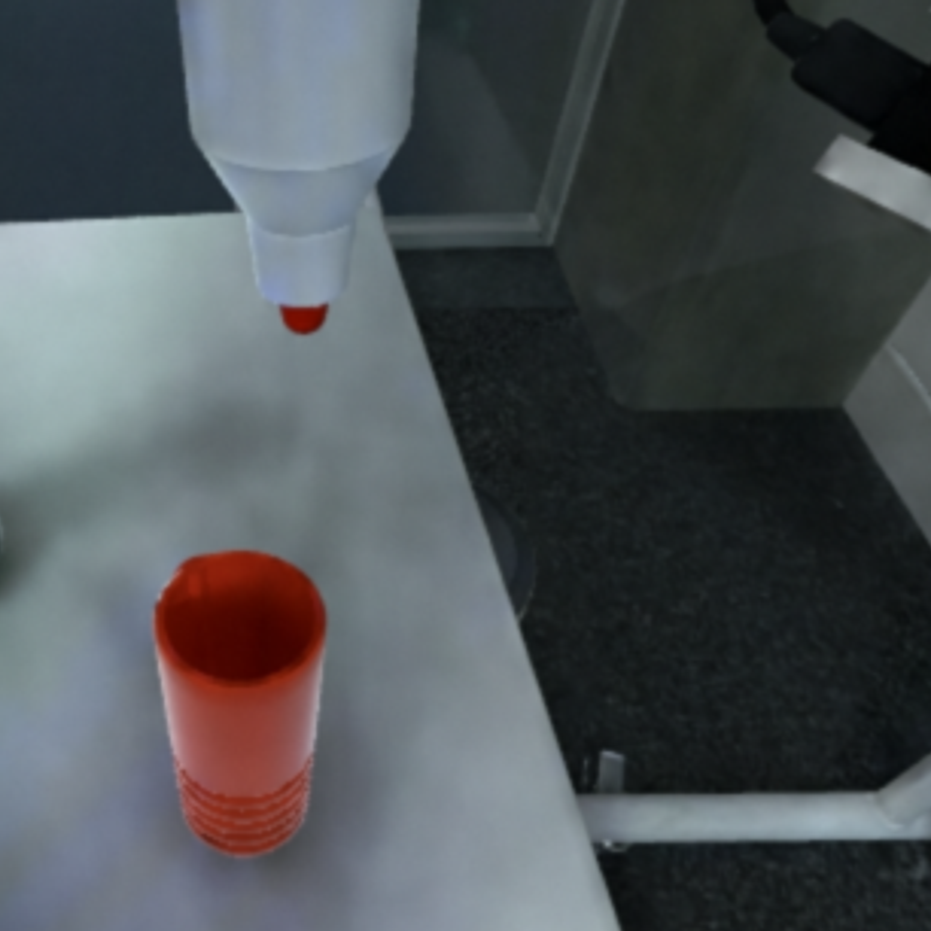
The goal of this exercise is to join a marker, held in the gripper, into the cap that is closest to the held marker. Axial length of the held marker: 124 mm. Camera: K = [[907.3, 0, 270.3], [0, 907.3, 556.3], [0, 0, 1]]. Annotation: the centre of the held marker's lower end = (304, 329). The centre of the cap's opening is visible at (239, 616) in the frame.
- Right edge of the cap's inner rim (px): (316, 617)
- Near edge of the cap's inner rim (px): (237, 682)
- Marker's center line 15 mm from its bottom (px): (300, 136)
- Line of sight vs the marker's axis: 57 deg
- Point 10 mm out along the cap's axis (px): (238, 552)
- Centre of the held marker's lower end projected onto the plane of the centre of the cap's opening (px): (292, 543)
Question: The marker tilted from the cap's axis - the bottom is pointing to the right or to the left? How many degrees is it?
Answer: Right, 3 deg
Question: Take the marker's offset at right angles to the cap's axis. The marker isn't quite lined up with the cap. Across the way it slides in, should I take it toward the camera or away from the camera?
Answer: toward
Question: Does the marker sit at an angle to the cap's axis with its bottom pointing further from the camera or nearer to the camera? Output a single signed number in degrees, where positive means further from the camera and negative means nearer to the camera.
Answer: -5
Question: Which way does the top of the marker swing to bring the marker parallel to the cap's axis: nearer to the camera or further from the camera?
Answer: Nearer
